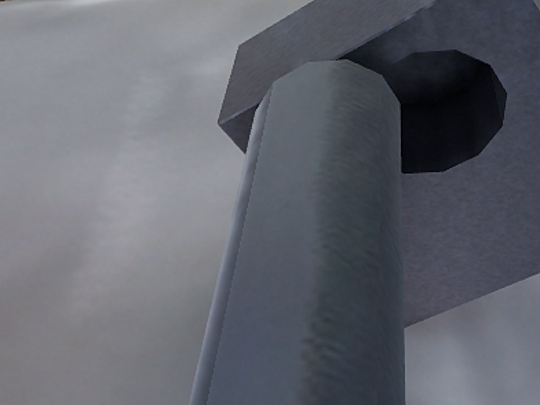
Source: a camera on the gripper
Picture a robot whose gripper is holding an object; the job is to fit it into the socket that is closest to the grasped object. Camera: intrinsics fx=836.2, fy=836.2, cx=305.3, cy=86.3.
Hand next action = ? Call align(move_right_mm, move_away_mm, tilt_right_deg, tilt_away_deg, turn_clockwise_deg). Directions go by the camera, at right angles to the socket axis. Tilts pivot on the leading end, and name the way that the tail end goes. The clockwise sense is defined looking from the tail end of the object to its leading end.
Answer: align(25.5, 2.7, 0, 2, 0)
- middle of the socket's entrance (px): (428, 114)
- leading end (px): (326, 122)
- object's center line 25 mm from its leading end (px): (321, 184)
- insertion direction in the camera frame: [0.07, -0.54, 0.84]
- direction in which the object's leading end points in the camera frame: [0.07, -0.51, 0.85]
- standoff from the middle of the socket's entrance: 7 mm
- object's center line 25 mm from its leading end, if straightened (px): (320, 187)
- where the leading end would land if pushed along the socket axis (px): (328, 105)
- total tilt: 2°
